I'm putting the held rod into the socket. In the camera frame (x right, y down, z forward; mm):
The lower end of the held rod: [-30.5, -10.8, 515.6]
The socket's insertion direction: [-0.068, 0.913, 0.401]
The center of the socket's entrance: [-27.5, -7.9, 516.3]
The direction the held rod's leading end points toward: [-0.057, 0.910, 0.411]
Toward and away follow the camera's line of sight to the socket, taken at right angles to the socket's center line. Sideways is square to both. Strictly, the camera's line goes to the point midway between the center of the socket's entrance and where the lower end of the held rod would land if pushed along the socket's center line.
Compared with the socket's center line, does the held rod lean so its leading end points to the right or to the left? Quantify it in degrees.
Right, 1°

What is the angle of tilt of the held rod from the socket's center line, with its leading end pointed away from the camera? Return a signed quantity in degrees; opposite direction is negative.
1

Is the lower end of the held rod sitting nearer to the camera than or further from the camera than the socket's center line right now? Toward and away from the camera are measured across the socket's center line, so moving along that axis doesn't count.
Further

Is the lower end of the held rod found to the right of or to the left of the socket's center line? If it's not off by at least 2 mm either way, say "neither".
Left
